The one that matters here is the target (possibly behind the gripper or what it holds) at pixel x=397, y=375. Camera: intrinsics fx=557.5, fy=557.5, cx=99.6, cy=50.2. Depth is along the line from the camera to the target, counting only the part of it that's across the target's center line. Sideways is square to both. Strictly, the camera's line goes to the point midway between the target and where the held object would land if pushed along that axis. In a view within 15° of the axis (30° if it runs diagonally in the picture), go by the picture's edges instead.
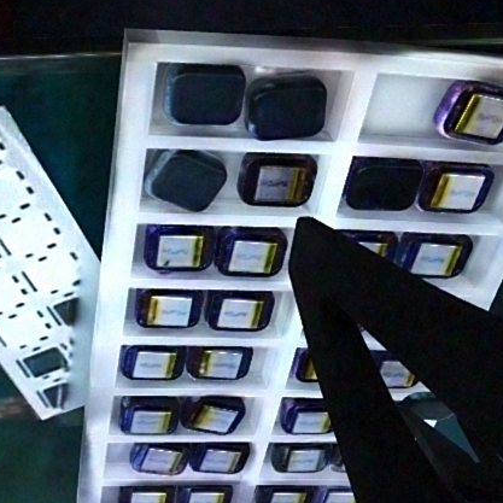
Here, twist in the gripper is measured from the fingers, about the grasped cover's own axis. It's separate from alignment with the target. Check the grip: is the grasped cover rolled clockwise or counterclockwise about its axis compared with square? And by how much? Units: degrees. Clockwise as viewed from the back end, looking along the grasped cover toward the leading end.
8° clockwise
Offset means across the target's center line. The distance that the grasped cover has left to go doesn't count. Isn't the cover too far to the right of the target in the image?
Yes
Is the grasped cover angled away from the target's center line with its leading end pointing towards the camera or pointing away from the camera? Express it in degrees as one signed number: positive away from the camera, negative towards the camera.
-11
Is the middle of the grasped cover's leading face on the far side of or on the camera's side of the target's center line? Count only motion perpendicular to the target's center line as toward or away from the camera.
camera's side
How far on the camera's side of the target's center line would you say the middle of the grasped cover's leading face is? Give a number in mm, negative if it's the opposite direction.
2.6
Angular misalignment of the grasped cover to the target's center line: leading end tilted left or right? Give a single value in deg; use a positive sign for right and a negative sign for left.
8
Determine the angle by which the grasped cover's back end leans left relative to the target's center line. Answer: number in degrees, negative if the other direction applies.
8
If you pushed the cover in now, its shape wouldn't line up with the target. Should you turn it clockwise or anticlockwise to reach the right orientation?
Turn it anticlockwise.
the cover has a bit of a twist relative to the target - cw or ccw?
cw
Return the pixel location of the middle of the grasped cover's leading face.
[428, 404]
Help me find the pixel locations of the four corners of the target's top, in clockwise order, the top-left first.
[383, 362], [420, 362], [411, 387], [374, 387]
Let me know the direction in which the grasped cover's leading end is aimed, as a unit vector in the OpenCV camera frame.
[-0.03, -0.59, 0.80]
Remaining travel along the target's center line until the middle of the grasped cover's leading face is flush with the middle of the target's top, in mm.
27.4 mm
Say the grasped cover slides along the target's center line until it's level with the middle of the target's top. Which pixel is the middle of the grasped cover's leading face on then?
[406, 368]
